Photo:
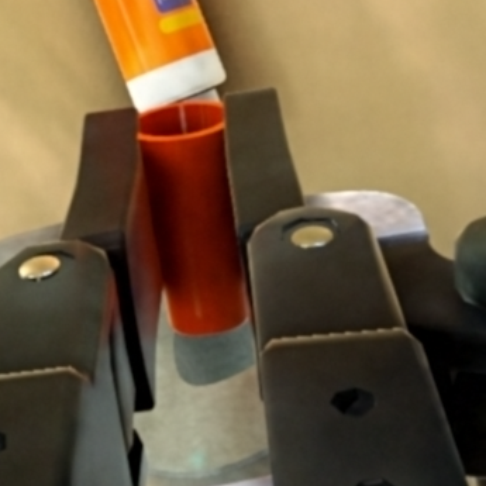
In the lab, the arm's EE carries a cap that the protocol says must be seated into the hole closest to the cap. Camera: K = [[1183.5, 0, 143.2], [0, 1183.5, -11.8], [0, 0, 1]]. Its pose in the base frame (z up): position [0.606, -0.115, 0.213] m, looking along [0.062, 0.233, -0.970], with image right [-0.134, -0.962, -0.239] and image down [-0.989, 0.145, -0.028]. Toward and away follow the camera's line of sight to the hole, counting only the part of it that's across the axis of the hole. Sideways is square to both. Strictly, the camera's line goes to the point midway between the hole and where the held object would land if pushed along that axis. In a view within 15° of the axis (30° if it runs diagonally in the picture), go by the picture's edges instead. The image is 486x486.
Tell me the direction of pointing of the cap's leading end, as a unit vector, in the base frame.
[-0.97, 0.05, -0.25]
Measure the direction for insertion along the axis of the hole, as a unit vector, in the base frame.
[-0.79, -0.25, -0.57]
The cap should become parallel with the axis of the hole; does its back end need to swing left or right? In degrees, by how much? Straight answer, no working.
Left, 25°
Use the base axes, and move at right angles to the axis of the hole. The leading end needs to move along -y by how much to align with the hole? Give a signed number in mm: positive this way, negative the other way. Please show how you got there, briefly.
Move right ≈ 0.3 mm, along [0.47, -0.83, -0.29]
Move to the far side ≈ 1.7 mm, along [0.40, 0.49, -0.77]
y: 0.3 × -0.83 + 1.7 × 0.49 = 0.6 mm
So: -0.6
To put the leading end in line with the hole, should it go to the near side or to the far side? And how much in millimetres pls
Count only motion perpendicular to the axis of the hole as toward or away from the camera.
Far side, 1.7 mm
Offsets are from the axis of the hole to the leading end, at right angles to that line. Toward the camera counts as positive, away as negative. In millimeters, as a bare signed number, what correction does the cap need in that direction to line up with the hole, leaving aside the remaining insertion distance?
-1.7
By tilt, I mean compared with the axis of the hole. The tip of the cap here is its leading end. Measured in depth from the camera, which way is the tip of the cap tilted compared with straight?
Toward the camera
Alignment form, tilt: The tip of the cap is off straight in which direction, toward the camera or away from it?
The tip is off straight by 11° toward the camera.
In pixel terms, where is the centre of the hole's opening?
(223, 333)
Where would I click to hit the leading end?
(209, 317)
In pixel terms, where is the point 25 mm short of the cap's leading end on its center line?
(183, 137)
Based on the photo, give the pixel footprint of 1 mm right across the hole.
7.5
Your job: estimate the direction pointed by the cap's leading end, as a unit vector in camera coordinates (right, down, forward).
[0.15, 0.97, 0.20]
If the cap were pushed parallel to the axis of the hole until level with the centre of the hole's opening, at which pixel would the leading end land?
(227, 342)
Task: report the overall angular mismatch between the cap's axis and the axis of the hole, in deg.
27°
